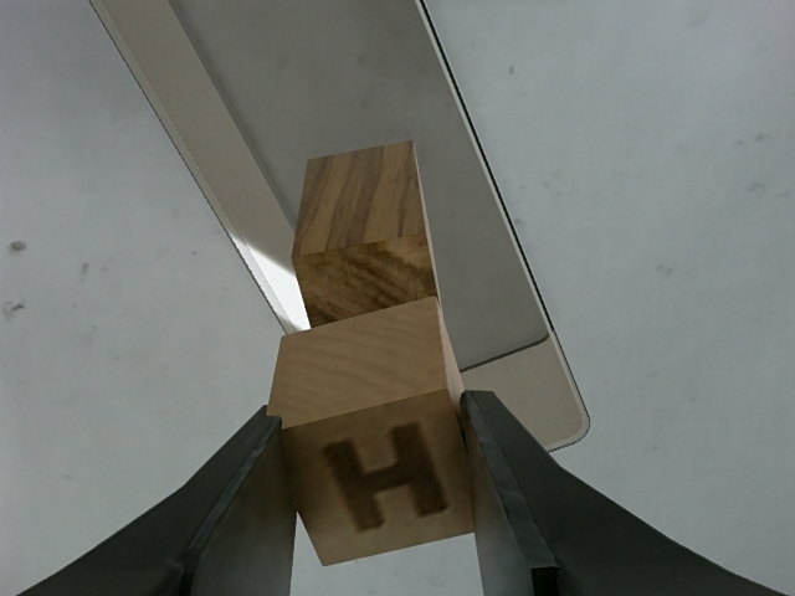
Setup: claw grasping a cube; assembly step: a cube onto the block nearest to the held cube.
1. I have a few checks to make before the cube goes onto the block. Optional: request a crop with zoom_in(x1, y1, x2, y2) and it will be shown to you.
zoom_in(220, 160, 590, 530)
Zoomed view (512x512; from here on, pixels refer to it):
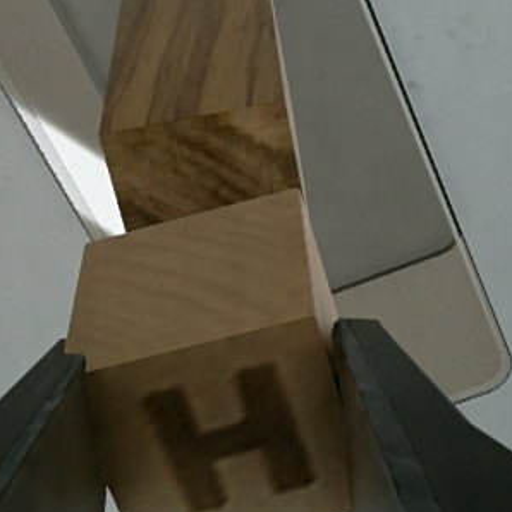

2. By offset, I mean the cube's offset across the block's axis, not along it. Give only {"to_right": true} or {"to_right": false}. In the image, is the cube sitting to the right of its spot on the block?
{"to_right": true}

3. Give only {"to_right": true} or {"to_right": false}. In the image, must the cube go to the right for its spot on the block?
{"to_right": false}

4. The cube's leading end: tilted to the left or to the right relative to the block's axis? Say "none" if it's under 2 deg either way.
none

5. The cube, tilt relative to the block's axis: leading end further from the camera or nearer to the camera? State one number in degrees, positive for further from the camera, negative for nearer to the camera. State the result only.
1.4

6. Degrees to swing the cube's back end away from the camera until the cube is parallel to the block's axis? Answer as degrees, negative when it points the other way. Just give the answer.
1.4

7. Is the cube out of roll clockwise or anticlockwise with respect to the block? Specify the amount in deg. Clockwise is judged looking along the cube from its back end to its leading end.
5.5 deg anticlockwise

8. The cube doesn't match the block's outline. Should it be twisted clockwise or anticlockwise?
clockwise

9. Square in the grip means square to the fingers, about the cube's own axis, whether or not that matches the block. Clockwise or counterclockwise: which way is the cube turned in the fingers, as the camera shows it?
counterclockwise

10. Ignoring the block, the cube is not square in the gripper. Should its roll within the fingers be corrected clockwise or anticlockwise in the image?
Clockwise

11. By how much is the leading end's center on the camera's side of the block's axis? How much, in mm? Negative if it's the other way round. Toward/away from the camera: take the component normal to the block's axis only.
-0.5
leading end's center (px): (222, 303)
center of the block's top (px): (210, 198)
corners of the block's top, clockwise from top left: (95, 133), (286, 99), (316, 259), (139, 290)
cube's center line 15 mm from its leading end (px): (222, 370)
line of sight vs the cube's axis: 33.8 deg
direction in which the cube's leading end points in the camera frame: [-0.02, -0.47, 0.88]
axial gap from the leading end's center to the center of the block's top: 27.9 mm
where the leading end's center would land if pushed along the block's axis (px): (219, 201)
